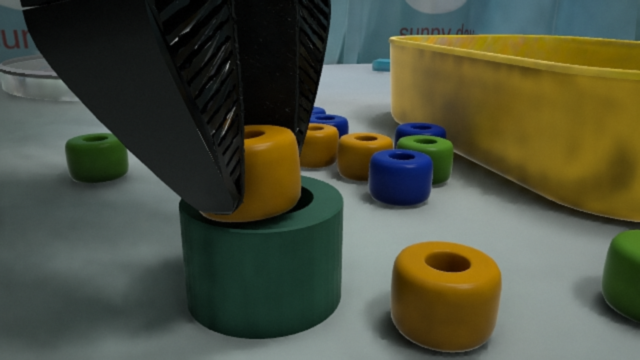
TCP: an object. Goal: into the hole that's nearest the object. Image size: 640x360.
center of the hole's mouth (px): (262, 197)
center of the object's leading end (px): (250, 205)
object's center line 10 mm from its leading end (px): (245, 169)
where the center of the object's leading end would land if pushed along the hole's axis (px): (250, 209)
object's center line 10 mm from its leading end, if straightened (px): (248, 169)
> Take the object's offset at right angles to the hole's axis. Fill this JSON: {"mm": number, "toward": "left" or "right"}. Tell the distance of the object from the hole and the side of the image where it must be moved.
{"mm": 3.5, "toward": "right"}
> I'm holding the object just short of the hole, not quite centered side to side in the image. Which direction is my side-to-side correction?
Rightward.
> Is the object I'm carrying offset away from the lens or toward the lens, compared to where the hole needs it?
It's offset toward the lens.
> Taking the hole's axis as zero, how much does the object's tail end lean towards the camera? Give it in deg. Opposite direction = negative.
-2
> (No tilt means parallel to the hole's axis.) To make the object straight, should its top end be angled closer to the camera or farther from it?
It should be angled closer to the camera.
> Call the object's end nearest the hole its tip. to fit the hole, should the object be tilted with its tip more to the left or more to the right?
left
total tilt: 5°
